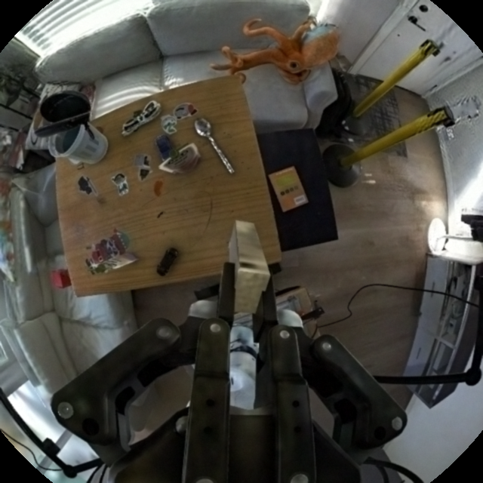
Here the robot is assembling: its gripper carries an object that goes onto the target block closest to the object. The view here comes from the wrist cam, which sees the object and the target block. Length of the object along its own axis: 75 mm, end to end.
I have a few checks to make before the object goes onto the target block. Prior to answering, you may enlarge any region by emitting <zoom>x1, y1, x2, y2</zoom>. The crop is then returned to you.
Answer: <zoom>150, 170, 340, 360</zoom>
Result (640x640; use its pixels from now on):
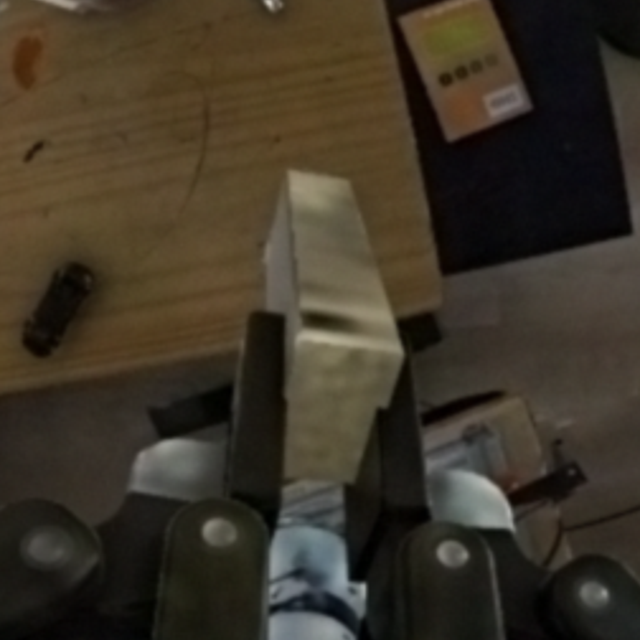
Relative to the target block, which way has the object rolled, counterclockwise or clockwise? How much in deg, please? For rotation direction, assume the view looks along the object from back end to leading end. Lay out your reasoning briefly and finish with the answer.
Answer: Across its leading end, its midline runs from [275, 217] to [337, 228]
Matched to the target block, that would run from [275, 215] to [336, 230]
So it's rolled about 5° counterclockwise
=> 5 degrees counterclockwise
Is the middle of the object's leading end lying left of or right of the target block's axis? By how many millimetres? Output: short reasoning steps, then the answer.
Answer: Leading end at [306, 223], target block at [305, 221]
Gap along the axis ≈ 4.6 mm
Pushed straight on, it lands at [306, 222]
Its miss has a component of 0.9 px right
Scale that way ≈ 4.12 px/mm
Offset = 0.9 / 4.12 = 0.2 mm
=> 0.2 mm right
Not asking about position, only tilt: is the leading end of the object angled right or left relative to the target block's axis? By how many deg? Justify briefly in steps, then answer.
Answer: Leading end at [306, 223]
50 mm back along its center line: [321, 333]
If it were straight, that would be at [309, 239]
The difference has a component of 12.6 px right
At about 5.91 px/mm, that's 12.6 / 5.91 = 2.1 mm
Its back end leans asin(2.1 / 50) = 2° that way, so its leading end points left
=> 2 degrees left
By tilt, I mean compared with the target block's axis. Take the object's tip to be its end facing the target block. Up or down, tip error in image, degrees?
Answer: Up 19°
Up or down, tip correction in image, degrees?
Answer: Down 19°
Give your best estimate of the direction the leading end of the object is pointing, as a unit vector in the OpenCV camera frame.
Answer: [-0.05, -0.40, 0.91]
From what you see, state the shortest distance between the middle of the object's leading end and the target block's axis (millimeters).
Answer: 0.2
